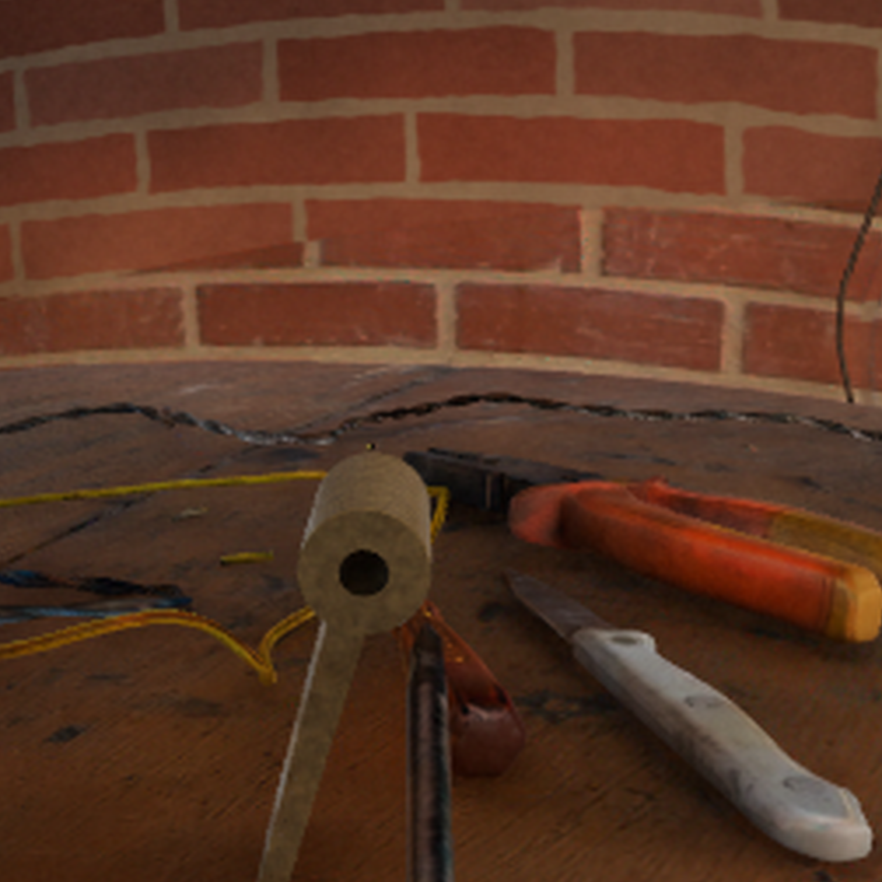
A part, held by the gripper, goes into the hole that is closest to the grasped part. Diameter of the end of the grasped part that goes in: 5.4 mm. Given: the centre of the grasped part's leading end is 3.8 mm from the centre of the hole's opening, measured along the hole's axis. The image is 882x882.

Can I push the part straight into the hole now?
Not yet. Swing the part's rear end 13° to the near side, pivoting on its leading end. Move the part 9 mm left and 6 mm to the near side. Then push it straight in.

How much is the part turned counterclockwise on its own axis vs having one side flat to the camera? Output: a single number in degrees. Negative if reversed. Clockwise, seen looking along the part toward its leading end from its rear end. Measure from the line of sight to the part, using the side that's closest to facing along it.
-23

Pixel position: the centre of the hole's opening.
(363, 573)

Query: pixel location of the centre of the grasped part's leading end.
(425, 624)

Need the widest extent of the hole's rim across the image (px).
50

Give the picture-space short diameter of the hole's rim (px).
47

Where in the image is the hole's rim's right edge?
(389, 574)

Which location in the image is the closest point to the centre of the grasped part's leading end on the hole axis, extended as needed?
(363, 581)

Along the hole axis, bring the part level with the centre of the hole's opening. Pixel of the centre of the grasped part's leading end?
(425, 616)

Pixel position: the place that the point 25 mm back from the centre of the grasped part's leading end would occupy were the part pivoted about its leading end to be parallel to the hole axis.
(426, 688)
